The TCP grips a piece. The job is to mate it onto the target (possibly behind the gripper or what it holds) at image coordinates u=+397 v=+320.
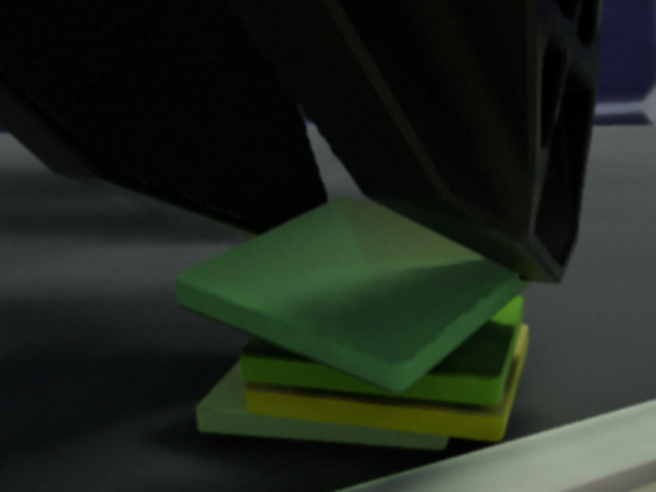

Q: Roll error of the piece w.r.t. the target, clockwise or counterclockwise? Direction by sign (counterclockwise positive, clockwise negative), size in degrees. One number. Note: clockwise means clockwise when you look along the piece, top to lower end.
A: -21
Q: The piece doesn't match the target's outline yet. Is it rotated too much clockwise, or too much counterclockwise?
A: It's rotated too much clockwise.
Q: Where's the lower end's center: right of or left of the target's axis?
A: left
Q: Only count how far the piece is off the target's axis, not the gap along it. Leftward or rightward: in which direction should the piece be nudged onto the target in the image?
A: Rightward
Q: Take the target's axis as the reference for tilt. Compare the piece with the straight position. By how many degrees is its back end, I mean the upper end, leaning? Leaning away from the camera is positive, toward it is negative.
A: -11°
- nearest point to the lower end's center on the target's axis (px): (397, 276)
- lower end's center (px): (365, 292)
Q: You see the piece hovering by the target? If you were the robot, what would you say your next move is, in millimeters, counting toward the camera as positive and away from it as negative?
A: -6.0 mm
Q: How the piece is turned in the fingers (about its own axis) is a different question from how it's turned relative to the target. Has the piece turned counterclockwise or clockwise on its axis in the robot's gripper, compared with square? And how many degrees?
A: 2° counterclockwise
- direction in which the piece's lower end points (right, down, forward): [-0.05, 0.84, 0.54]
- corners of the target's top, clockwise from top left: (234, 351), (321, 278), (526, 295), (501, 377)
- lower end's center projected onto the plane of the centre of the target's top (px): (366, 338)
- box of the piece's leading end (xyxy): [175, 219, 538, 398]
